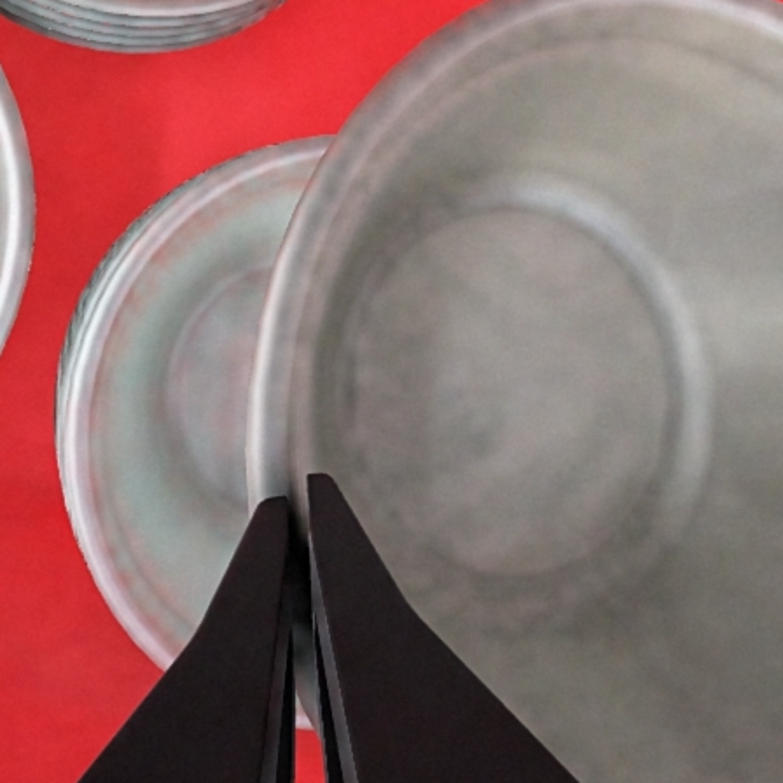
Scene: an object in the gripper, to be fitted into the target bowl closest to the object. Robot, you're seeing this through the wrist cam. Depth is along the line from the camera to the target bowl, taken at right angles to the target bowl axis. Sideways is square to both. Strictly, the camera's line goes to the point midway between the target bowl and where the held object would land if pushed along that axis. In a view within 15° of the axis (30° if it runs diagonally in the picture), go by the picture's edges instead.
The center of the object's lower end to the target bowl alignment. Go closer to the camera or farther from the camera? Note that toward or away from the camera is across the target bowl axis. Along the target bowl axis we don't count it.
Closer
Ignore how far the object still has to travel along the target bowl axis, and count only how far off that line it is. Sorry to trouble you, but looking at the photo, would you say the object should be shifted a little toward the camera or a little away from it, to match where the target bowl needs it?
toward
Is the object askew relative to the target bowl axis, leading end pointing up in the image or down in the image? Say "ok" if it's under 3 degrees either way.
ok
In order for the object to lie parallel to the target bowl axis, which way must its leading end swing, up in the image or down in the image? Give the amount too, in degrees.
Up, 2 degrees
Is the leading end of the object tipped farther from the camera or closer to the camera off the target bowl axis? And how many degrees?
Farther, 1 degree
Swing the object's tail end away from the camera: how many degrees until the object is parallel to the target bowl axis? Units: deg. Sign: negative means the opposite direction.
1
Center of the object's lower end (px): (513, 385)
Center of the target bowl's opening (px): (364, 419)
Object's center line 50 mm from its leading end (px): (689, 418)
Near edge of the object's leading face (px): (335, 318)
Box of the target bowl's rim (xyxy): [92, 156, 591, 703]
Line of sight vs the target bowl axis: 25 degrees
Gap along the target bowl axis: 36.2 mm
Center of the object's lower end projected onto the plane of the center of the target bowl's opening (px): (435, 365)
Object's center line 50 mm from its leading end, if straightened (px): (691, 432)
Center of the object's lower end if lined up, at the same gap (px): (430, 452)
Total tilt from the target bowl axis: 3 degrees
